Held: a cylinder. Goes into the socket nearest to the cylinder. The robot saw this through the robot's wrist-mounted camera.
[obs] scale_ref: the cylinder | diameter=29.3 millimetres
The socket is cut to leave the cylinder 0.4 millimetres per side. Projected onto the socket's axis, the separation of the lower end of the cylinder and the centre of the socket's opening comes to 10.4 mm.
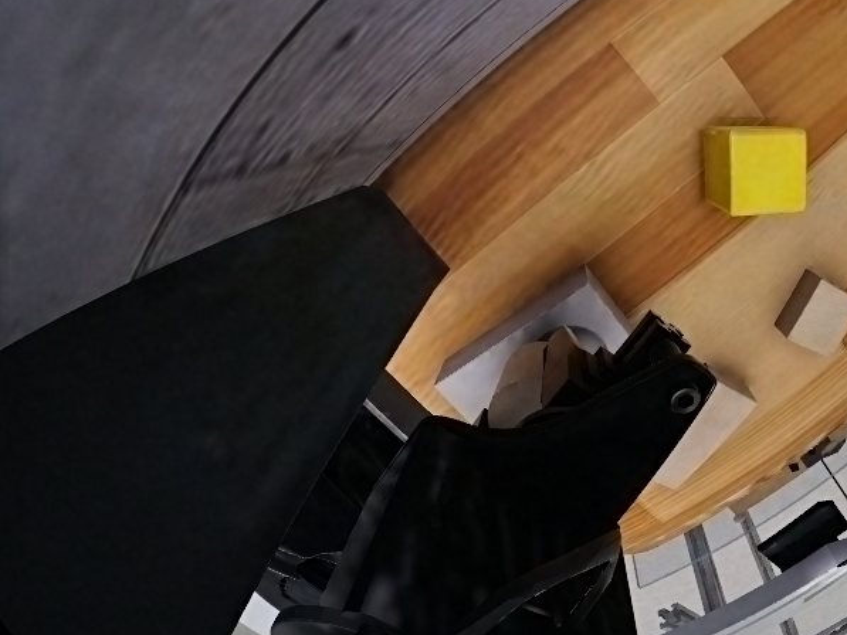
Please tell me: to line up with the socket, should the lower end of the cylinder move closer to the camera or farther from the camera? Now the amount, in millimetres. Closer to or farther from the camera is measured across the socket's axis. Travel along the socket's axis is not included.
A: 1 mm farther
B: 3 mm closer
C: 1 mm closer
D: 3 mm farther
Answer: C
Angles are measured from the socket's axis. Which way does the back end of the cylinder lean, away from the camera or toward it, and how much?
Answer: Toward the camera, 7 degrees.
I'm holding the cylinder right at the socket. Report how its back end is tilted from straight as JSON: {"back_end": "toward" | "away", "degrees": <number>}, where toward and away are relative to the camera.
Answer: {"back_end": "toward", "degrees": 7}
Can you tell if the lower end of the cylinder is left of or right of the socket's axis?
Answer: Left
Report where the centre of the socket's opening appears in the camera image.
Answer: (569, 361)
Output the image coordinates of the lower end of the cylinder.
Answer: (543, 378)
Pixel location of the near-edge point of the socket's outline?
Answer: (570, 325)
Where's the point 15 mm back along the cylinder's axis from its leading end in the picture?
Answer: (539, 398)
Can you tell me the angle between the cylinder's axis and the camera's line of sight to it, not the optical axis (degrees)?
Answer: 26
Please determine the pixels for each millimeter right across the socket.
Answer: 2.7
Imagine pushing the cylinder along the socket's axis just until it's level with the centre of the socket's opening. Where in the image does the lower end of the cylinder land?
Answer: (544, 364)
